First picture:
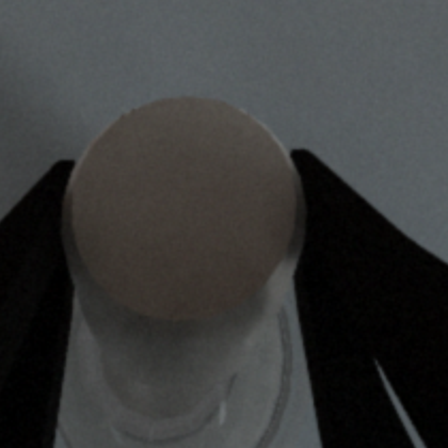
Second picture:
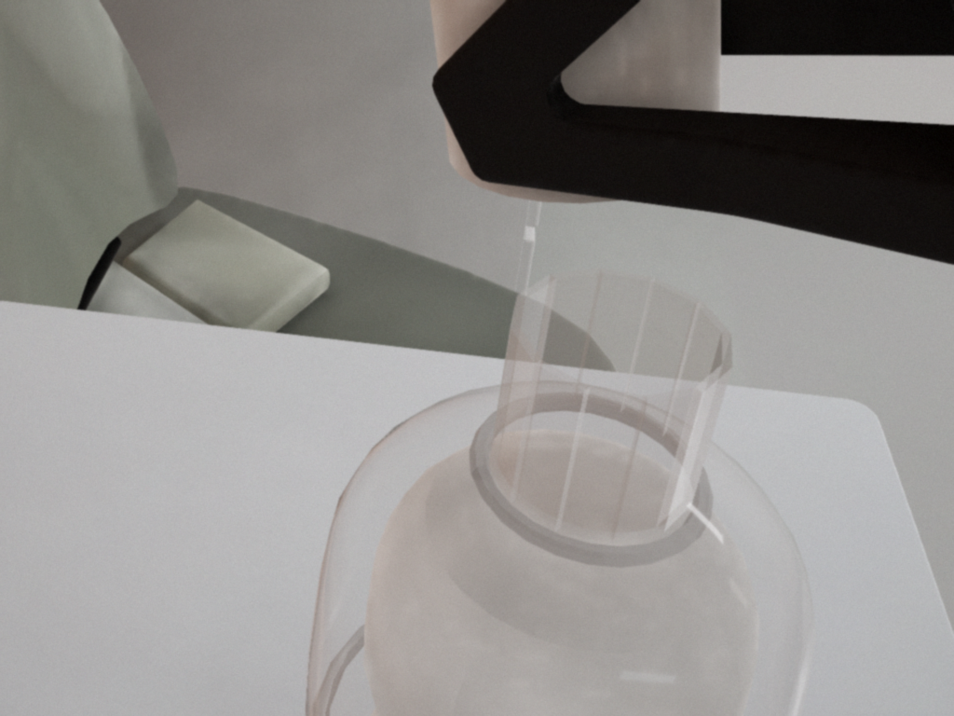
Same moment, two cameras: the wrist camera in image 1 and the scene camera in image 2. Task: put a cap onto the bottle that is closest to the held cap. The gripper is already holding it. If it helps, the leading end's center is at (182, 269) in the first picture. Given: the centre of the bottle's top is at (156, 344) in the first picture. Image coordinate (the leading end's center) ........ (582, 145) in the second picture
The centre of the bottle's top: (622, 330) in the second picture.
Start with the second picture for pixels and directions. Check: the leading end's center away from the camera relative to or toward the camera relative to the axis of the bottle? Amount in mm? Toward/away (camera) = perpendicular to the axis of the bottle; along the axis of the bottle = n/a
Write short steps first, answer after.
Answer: Leading end at (582, 145), bottle at (622, 330)
Gap along the axis ≈ 24.0 mm
Pushed straight on, it lands at (556, 290)
Its miss has a component of 25.8 px away from the camera
Scale that way ≈ 3.81 px/mm
Offset = 25.8 / 3.81 = 6.8 mm
Answer: away, 6.8 mm

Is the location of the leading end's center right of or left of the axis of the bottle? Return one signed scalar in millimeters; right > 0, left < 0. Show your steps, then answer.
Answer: Leading end at (582, 145), bottle at (622, 330)
Gap along the axis ≈ 24.0 mm
Pushed straight on, it lands at (556, 290)
Its miss has a component of 73.1 px left
Scale that way ≈ 6.92 px/mm
Offset = 73.1 / 6.92 = 10.6 mm
Answer: -10.6

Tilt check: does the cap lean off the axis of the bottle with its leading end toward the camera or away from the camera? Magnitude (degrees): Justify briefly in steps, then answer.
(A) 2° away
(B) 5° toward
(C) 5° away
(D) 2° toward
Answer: Leading end at (582, 145)
10 mm back along its center line: (579, 74)
If it were straight, that would be at (595, 77)
The difference has a component of 1.3 px away from the camera
At about 3.12 px/mm, that's 1.3 / 3.12 = 0.4 mm
Its tail end leans asin(0.4 / 10) = 2° that way, so its leading end points toward the camera
Answer: D

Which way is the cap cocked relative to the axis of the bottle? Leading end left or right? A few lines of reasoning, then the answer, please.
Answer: Leading end at (582, 145)
10 mm back along its center line: (579, 74)
If it were straight, that would be at (595, 77)
The difference has a component of 16.2 px left
At about 7.57 px/mm, that's 16.2 / 7.57 = 2.1 mm
Its tail end leans asin(2.1 / 10) = 12° that way, so its leading end points right
Answer: right

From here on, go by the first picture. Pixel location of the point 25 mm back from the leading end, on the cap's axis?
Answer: (182, 210)

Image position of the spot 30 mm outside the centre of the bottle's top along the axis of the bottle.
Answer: (150, 341)

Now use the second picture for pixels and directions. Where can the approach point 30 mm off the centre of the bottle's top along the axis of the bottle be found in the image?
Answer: (664, 141)

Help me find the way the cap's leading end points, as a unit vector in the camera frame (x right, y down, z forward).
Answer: [0.09, 0.84, 0.53]

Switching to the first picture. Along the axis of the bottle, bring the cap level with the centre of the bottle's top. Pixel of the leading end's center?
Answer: (182, 283)

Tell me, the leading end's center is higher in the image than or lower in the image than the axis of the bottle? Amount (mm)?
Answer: higher, 11.4 mm
